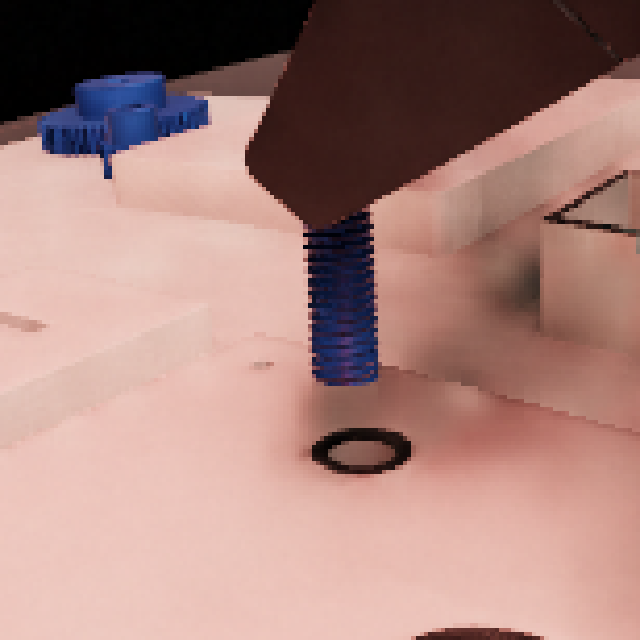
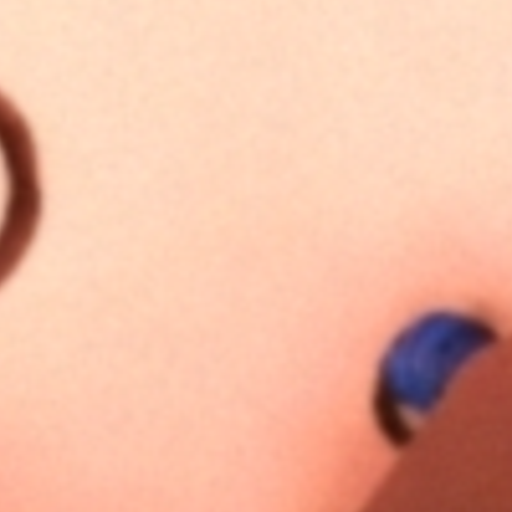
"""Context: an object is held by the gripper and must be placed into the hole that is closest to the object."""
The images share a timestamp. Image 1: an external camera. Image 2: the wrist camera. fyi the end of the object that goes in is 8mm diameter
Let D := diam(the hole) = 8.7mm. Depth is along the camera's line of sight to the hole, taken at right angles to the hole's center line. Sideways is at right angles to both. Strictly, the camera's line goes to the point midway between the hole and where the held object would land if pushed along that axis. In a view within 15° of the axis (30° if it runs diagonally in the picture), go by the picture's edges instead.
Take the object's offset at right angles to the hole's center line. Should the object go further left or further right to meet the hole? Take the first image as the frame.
right
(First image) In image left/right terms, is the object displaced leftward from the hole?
Yes
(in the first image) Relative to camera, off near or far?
Near
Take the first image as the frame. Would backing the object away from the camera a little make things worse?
No
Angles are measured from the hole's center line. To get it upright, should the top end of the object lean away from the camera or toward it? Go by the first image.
toward
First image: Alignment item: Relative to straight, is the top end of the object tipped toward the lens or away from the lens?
The top end is tipped 6° away from the lens.
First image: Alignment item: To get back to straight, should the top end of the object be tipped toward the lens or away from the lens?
The top end should be tipped 6° toward the lens.
